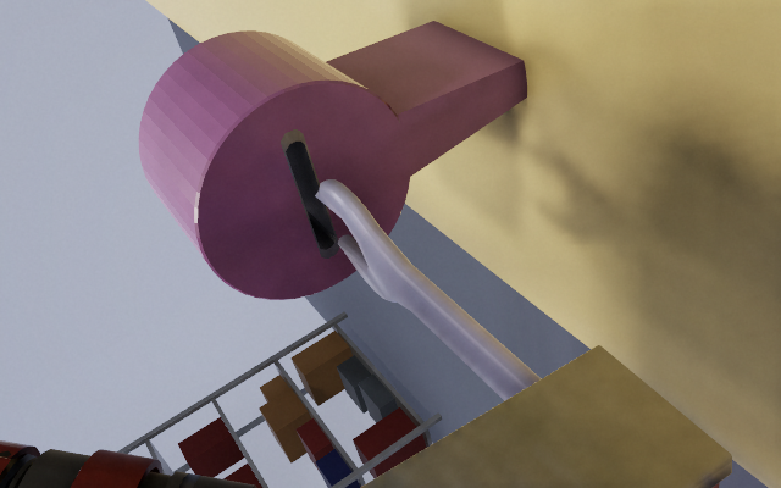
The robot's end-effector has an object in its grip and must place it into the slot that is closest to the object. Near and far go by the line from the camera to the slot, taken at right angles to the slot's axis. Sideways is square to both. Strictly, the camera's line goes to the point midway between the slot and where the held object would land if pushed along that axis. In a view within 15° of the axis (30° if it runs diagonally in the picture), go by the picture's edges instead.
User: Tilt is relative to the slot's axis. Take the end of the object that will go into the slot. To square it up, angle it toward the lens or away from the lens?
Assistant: Toward the lens
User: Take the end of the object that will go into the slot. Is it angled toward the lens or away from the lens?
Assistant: Away from the lens
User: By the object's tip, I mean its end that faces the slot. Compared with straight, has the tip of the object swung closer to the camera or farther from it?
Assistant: farther
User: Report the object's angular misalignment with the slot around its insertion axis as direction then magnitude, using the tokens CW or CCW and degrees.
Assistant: CCW 4
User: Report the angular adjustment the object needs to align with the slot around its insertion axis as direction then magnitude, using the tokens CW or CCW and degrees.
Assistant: CW 4
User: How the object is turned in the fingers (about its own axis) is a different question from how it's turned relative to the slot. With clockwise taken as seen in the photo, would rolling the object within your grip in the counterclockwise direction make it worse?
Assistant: Yes
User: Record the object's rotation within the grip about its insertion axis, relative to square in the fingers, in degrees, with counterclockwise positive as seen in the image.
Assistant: +2°
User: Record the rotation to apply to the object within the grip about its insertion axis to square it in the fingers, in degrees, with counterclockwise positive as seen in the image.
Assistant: -2°
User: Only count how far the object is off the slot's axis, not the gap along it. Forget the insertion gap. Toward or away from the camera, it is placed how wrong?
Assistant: Too far away from the camera
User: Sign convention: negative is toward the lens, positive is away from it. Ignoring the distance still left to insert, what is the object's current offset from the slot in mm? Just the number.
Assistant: 4.4
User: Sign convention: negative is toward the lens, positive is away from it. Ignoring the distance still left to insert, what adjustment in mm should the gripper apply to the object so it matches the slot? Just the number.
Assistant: -4.4
